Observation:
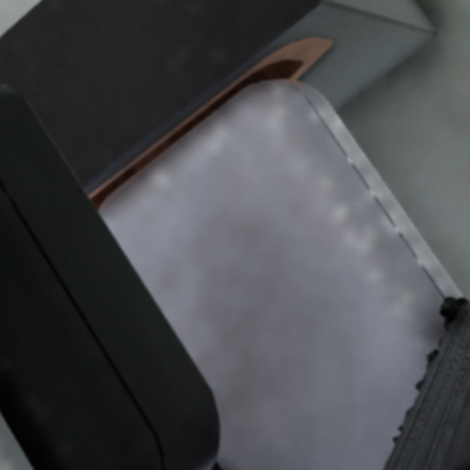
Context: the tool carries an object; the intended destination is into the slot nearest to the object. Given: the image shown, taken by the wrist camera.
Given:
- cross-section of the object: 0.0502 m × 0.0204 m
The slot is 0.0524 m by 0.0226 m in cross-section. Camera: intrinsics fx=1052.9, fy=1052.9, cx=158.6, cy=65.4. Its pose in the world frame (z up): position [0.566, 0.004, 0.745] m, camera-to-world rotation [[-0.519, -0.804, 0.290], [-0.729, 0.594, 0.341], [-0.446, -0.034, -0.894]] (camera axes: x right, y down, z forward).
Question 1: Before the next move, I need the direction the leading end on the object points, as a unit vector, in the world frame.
[1.00, 0.00, 0.00]
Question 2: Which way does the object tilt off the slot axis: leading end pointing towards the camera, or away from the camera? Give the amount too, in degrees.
0 degrees
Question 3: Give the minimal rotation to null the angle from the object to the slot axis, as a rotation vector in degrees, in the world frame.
[0, 0, 0]
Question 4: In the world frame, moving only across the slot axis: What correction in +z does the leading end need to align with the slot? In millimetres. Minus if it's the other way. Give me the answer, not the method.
-7
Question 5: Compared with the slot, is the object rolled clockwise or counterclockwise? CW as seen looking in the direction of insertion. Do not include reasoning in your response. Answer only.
Counterclockwise
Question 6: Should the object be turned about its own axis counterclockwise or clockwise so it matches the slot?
Clockwise
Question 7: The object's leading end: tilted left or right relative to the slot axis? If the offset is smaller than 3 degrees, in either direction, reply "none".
none
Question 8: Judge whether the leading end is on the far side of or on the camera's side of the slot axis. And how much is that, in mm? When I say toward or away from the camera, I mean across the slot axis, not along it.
Camera's side, 7 mm
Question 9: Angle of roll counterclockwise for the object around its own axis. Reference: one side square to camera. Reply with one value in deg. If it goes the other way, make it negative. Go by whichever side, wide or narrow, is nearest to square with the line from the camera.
25
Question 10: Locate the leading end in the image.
(183, 140)
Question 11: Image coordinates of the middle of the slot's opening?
(186, 143)
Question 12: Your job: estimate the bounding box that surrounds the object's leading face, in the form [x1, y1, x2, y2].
[94, 72, 277, 203]
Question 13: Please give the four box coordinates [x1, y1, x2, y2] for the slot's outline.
[73, 59, 302, 220]
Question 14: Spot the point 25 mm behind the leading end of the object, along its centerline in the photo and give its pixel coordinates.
(259, 259)
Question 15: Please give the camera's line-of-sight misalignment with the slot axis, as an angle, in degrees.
77 degrees
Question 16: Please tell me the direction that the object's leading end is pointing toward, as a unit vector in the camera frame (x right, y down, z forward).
[-0.52, -0.81, 0.29]
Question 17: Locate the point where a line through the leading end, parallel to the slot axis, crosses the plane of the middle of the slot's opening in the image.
(180, 136)
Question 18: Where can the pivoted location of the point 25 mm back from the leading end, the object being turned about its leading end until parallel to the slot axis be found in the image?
(259, 259)
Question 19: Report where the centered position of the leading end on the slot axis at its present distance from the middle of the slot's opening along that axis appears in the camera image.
(188, 147)
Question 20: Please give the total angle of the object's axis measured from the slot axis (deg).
0 degrees
